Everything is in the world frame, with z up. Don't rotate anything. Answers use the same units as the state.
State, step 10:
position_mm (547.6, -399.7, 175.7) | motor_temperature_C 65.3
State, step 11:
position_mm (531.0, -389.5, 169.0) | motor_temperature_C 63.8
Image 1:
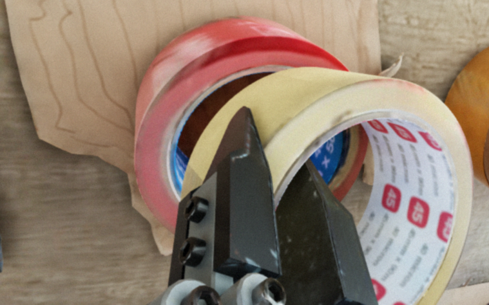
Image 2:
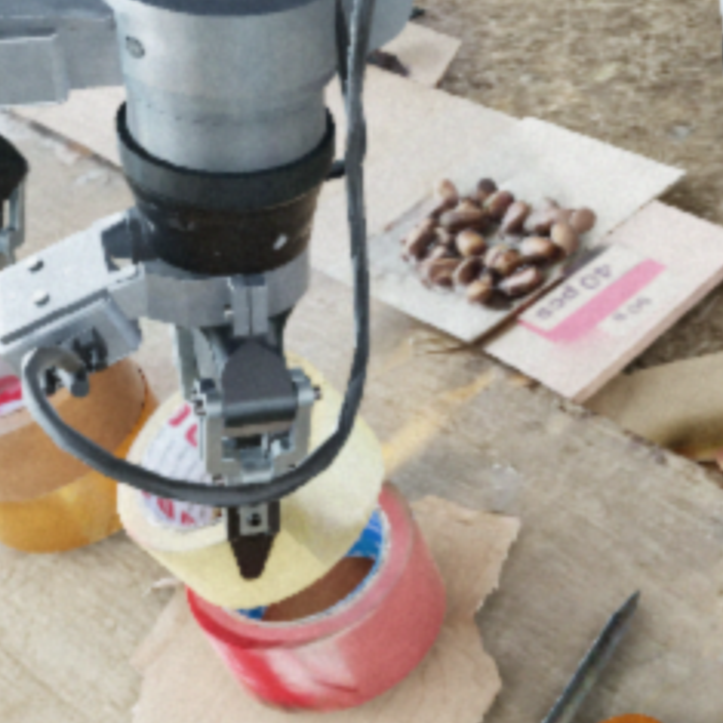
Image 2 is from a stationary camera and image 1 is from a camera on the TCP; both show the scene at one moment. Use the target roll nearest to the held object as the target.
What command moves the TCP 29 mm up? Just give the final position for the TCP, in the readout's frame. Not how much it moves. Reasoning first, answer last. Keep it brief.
Now at (531.0, -389.5, 169.0)
Move by (0.0, 0.0, 29.0)
x: 531.0 + 0.0 = 531.0
y: -389.5 + 0.0 = -389.5
z: 169.0 + 29.0 = 198.0
Answer: (531.0, -389.5, 198.0)

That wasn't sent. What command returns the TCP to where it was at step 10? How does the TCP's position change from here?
(16.6, -10.2, 6.7)

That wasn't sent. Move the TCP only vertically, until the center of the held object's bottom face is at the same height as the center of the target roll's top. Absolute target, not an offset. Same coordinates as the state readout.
(531.0, -389.5, 155.8)
